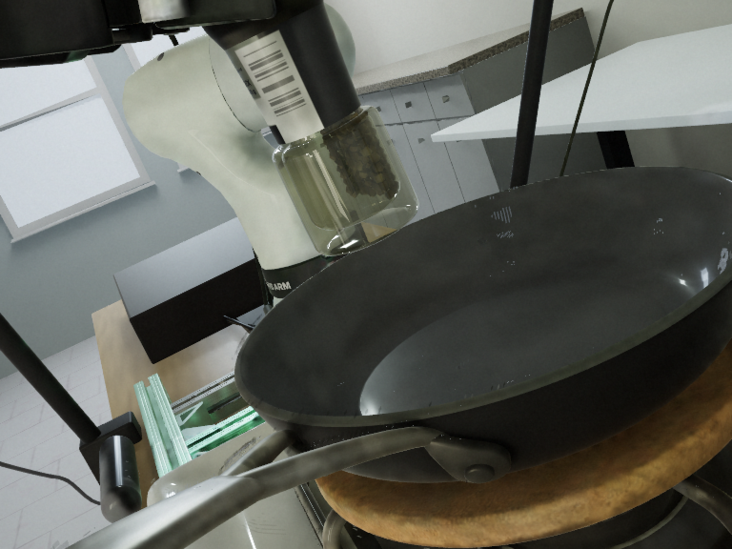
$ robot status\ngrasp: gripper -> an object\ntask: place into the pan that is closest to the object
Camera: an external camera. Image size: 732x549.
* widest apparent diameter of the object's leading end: 111 px
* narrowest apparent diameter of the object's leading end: 33 px
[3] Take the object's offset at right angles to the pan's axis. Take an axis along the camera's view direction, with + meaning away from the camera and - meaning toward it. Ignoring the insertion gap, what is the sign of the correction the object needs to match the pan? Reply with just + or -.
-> +
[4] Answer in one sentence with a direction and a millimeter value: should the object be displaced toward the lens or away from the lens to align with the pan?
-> It should be displaced 9.8 mm away from the lens.
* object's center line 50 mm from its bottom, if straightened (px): (319,102)
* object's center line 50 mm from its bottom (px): (311,107)
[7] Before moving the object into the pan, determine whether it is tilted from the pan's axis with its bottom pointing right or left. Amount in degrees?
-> right, 3.4 degrees
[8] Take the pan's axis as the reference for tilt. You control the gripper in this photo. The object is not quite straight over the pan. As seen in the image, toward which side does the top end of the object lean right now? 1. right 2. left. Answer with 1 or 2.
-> 2
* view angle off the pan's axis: 70.8 degrees
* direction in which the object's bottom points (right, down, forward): [0.41, 0.84, 0.35]
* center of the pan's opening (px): (474,268)
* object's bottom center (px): (369,229)
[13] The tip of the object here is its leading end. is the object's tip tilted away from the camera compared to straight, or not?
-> yes
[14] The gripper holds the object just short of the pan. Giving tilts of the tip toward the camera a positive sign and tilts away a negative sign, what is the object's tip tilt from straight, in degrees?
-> -3.9°
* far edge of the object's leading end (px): (366,214)
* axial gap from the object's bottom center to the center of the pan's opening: 32.5 mm
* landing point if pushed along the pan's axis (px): (399,305)
